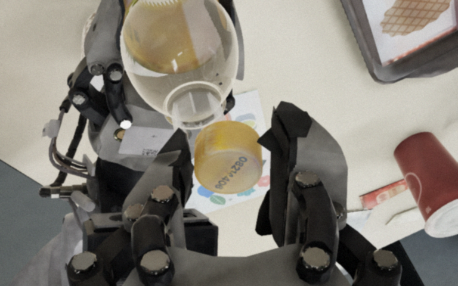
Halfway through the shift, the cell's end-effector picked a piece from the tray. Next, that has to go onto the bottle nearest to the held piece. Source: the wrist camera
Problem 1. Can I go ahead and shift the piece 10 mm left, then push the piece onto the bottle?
No. Swing the piece's rear end 12 degrees right and 7 degrees away from the camera, pivoting on its leading end. Then make that move, and push it straight on.
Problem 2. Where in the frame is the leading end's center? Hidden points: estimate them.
(228, 144)
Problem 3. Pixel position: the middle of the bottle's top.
(200, 130)
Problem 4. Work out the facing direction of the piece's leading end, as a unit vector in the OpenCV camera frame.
[-0.01, -0.69, 0.72]
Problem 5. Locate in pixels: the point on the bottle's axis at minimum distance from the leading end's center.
(206, 150)
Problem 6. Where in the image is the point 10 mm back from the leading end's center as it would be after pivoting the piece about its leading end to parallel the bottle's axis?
(233, 162)
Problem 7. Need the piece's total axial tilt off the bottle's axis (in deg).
13
